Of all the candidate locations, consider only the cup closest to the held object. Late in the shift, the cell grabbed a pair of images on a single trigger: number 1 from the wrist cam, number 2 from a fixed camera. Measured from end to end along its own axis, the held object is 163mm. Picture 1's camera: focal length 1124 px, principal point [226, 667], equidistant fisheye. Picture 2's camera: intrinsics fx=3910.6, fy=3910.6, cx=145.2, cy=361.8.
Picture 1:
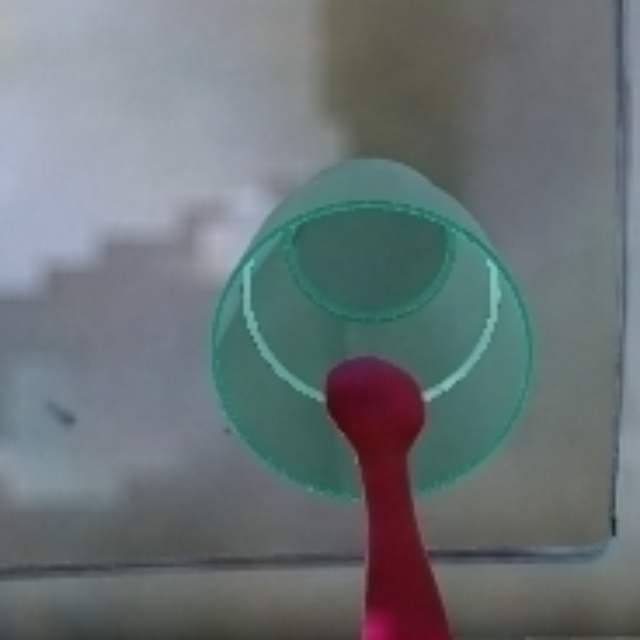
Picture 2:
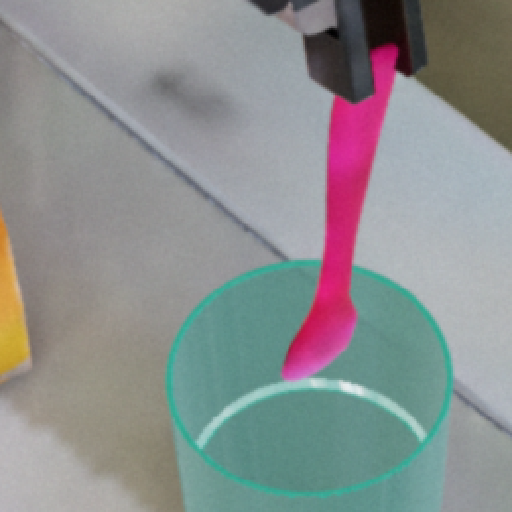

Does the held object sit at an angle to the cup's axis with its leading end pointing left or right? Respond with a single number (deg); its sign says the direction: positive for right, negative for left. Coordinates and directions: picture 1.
-4
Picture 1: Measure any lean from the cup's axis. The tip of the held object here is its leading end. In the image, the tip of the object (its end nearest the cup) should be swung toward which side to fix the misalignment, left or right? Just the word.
right
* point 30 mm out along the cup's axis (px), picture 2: [307, 318]
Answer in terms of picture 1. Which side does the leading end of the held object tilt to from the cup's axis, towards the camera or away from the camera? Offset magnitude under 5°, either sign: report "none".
towards
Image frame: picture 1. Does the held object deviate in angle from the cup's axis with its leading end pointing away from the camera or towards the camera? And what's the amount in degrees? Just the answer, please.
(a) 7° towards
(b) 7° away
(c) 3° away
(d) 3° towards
a
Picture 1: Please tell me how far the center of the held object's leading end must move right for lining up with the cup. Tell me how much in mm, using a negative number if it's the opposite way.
0.1
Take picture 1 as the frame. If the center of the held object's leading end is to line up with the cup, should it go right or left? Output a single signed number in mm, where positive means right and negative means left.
0.1
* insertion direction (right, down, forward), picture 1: [0.12, -0.57, 0.81]
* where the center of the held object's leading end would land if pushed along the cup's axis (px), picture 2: [309, 375]
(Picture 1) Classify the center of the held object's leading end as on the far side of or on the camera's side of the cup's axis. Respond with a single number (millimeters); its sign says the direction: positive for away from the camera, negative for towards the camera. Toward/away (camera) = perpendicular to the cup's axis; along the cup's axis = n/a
-0.1
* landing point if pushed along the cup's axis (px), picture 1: [371, 358]
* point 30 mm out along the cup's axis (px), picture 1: [371, 399]
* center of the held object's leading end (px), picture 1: [371, 359]
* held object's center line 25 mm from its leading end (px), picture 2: [317, 329]
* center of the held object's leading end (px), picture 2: [308, 373]
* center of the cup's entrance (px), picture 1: [371, 358]
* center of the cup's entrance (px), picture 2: [309, 375]
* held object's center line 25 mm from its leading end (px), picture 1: [377, 403]
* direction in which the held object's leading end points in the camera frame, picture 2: [-0.07, 0.52, 0.85]
